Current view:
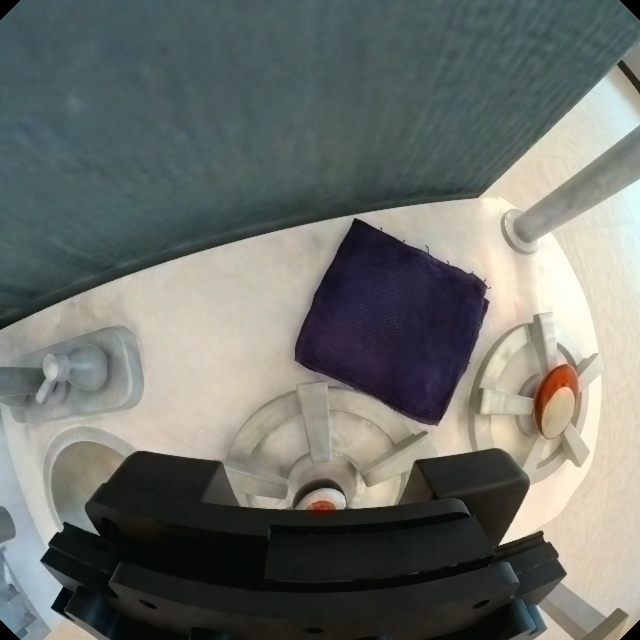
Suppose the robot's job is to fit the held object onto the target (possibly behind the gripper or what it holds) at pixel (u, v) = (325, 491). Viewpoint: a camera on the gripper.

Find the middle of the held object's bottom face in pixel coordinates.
(317, 503)
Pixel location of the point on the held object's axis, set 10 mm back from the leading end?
(319, 508)
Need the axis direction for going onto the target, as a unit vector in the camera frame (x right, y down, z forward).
[-0.04, 0.13, 0.99]
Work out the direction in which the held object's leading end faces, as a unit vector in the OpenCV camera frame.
[-0.10, 0.30, 0.95]
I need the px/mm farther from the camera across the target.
1.4
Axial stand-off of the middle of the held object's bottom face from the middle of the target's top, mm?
10.3 mm
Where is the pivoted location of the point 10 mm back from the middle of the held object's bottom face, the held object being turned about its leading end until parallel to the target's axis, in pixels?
(317, 510)
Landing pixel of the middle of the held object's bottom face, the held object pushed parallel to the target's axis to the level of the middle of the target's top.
(316, 495)
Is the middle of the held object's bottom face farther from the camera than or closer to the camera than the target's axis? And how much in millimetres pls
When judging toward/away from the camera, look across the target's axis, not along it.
farther, 2.6 mm
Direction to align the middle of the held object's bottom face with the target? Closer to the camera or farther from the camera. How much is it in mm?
closer, 2.6 mm
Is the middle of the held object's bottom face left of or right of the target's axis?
left
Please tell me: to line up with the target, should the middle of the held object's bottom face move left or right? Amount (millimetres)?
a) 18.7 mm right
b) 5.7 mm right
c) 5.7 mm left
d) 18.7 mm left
b
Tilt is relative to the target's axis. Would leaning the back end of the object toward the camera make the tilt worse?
Yes
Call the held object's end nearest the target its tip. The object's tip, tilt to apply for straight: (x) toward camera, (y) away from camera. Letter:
x
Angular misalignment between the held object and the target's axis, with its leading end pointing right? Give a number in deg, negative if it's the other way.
-4.5
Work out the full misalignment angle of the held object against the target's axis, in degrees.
10.4°
